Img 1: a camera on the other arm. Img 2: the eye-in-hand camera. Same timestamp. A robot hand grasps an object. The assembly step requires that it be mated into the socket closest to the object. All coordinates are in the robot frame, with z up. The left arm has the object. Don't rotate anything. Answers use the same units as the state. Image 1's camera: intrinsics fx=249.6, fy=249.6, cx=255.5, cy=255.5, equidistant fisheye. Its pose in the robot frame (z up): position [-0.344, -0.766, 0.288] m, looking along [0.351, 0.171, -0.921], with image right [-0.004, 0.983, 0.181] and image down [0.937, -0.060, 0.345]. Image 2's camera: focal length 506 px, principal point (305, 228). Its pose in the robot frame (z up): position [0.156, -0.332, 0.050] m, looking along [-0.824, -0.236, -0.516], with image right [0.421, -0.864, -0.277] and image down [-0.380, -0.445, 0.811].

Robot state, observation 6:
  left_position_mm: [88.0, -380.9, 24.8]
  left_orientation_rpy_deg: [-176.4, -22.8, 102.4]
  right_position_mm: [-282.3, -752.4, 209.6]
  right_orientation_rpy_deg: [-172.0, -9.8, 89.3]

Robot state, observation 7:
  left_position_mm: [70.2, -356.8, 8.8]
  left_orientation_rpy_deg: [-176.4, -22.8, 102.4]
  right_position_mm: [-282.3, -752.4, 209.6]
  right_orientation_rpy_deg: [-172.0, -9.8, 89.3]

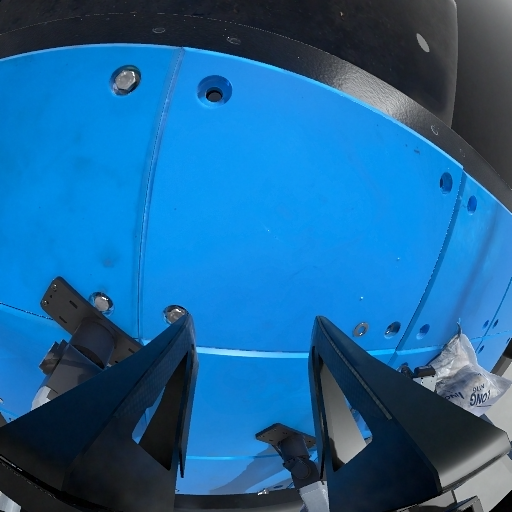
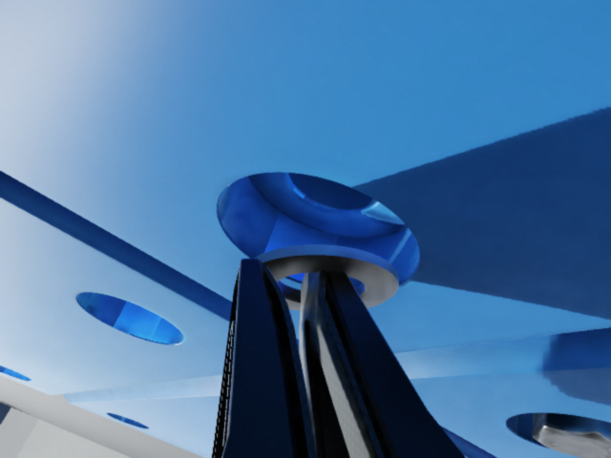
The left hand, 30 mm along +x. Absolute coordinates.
[100.2, -356.8, 8.8]

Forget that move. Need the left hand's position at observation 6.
[88.0, -380.9, 24.8]
